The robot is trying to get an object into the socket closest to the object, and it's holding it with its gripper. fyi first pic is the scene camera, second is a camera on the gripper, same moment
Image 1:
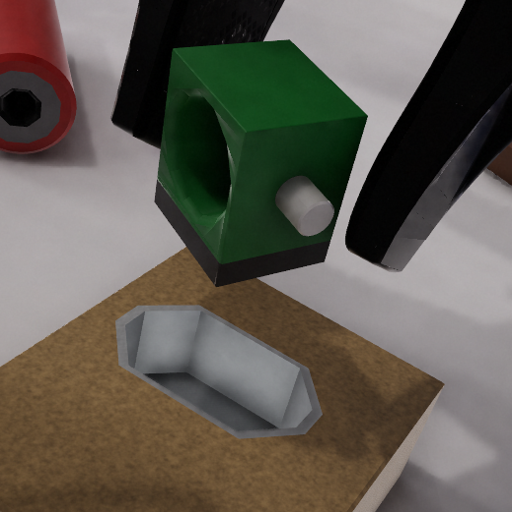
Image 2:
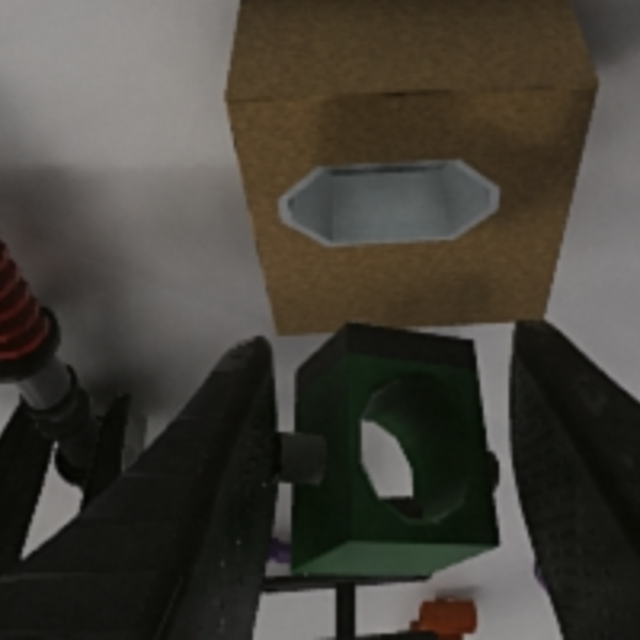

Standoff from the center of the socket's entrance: 2.83 cm
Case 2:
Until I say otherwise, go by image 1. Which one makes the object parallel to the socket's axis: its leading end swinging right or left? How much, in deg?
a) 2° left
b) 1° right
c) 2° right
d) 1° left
a
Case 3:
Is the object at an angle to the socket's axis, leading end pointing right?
Yes
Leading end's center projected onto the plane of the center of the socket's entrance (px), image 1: (206, 360)
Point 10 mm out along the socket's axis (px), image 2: (392, 251)
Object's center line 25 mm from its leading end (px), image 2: (392, 539)
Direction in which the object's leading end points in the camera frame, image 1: [-0.22, 0.70, 0.68]
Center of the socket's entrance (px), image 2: (389, 205)
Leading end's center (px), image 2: (383, 353)
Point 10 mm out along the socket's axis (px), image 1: (228, 325)
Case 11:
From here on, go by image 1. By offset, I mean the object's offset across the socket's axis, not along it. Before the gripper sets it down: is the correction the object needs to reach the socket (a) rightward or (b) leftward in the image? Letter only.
a
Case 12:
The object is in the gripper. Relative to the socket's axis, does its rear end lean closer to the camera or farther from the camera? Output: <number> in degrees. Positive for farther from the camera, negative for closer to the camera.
-5
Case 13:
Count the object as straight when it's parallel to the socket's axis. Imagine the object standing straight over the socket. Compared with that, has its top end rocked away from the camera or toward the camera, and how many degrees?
Toward the camera, 5 degrees.
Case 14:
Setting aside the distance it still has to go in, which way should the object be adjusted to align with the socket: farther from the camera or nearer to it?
Nearer
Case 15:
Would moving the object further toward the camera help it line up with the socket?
Yes
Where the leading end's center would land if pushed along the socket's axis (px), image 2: (377, 206)
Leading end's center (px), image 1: (238, 232)
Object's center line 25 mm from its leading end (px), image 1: (267, 96)
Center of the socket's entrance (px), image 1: (217, 366)
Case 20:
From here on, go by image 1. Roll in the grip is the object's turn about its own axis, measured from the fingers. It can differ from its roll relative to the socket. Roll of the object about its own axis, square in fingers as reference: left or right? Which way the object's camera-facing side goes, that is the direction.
Left
